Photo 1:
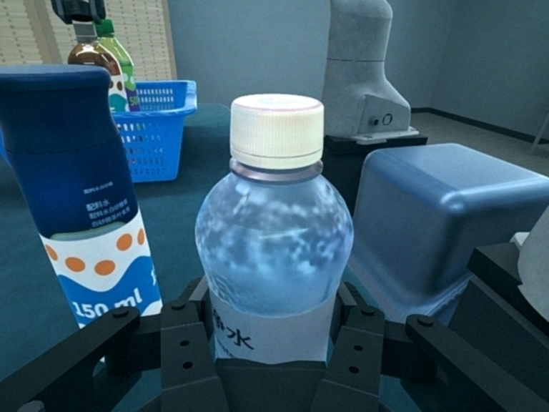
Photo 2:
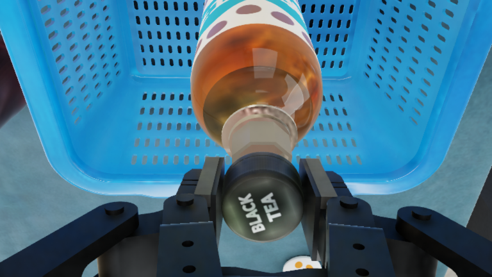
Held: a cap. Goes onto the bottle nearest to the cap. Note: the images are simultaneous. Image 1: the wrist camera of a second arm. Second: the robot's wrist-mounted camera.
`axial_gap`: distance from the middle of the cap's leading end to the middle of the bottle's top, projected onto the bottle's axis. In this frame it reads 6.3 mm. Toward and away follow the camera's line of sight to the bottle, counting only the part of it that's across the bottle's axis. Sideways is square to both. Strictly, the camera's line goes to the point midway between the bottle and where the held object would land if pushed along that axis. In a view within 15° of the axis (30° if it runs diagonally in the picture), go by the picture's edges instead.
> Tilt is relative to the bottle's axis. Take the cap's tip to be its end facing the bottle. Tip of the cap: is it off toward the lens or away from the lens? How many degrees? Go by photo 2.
Away from the lens, 15°

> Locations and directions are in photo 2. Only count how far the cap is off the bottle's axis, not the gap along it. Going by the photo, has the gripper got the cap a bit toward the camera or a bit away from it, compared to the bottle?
A bit away from the camera, 5.5 mm.

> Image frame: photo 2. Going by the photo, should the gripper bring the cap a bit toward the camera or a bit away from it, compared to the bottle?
A bit toward the camera, 5.5 mm.

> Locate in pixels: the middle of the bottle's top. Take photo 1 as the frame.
(83, 24)

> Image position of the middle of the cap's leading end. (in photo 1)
(81, 18)

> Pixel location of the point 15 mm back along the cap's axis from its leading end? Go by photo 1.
(78, 4)

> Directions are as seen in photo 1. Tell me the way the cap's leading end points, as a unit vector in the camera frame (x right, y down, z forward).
[0.07, 0.96, 0.26]

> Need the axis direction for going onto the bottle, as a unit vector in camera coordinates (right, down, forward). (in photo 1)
[-0.03, 0.87, 0.49]

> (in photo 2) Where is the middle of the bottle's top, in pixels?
(261, 165)

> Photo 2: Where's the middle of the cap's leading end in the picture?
(261, 187)

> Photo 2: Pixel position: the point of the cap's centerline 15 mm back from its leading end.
(262, 207)

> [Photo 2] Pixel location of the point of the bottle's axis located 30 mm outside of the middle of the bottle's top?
(265, 225)

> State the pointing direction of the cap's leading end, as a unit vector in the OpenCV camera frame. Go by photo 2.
[0.02, -0.38, 0.93]

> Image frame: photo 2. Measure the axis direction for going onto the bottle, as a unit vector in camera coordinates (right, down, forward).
[-0.01, -0.61, 0.79]

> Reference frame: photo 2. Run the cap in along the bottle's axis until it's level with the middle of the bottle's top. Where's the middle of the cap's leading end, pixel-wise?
(261, 175)

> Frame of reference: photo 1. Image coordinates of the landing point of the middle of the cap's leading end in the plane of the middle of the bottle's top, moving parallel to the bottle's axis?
(82, 23)

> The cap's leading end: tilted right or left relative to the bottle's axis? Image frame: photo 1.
Left

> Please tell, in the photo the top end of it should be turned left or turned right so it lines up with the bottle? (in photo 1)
left
